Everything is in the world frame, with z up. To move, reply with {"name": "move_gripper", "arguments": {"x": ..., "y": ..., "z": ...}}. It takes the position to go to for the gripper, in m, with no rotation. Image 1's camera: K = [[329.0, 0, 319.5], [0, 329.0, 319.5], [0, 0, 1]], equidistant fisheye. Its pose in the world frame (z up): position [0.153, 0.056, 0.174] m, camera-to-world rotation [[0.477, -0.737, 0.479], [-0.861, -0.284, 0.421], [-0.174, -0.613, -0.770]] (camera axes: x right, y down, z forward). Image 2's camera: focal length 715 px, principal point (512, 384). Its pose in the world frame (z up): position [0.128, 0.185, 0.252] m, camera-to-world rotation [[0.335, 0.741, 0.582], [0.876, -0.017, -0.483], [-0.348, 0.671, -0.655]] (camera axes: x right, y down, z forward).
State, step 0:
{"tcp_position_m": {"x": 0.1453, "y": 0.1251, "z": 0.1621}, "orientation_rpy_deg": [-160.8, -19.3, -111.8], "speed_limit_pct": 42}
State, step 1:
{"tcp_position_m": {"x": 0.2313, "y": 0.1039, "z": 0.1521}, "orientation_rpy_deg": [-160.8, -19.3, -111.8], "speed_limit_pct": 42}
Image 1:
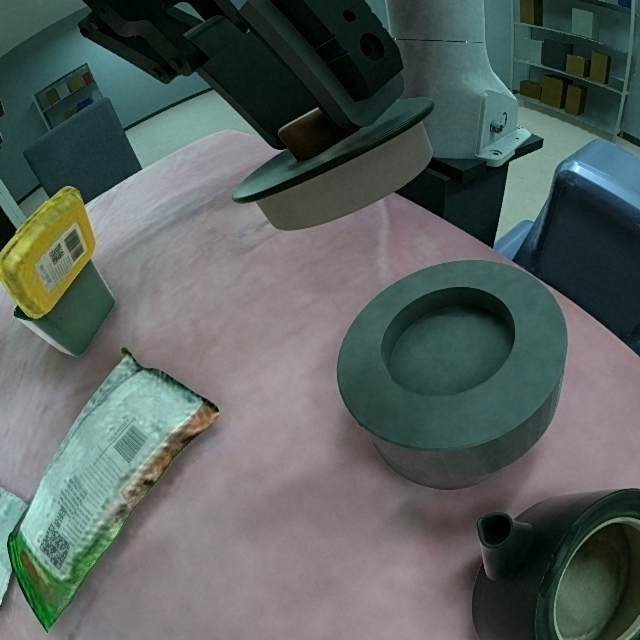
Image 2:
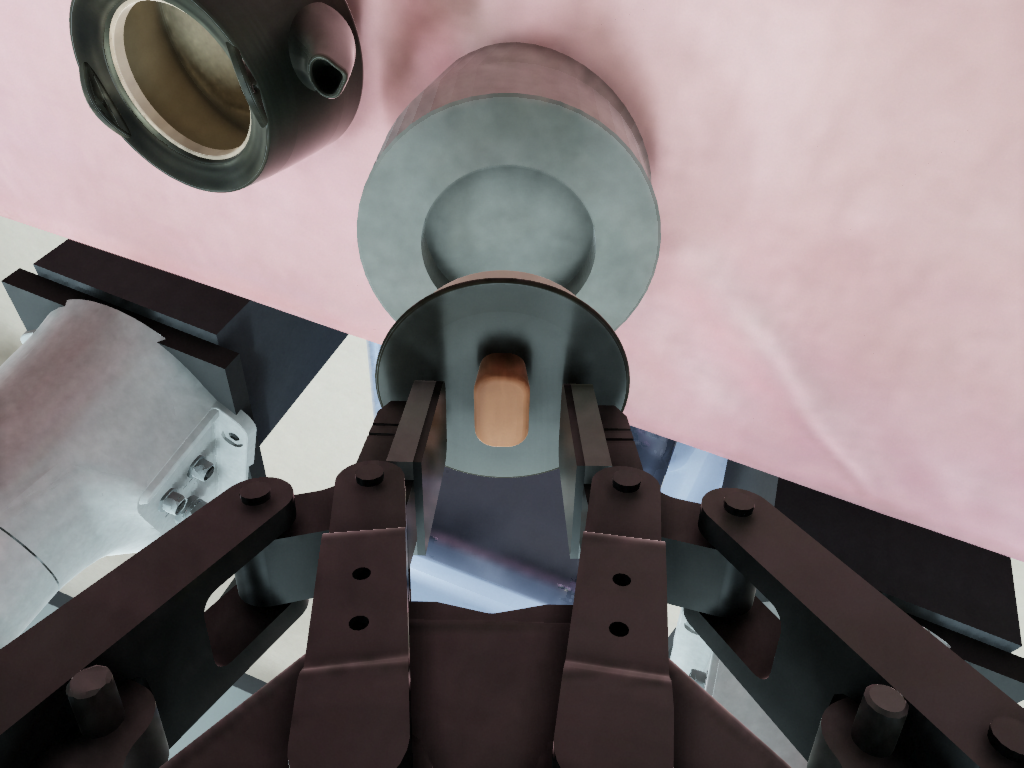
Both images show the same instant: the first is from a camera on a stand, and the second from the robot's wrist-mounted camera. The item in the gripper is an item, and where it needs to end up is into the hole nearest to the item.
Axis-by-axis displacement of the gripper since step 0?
{"x": 0.0860, "y": -0.0212, "z": -0.0100}
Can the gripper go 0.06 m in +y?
{"name": "move_gripper", "arguments": {"x": 0.2313, "y": 0.1639, "z": 0.1521}}
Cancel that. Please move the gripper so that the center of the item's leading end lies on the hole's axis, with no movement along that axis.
{"name": "move_gripper", "arguments": {"x": 0.2428, "y": 0.0993, "z": 0.1538}}
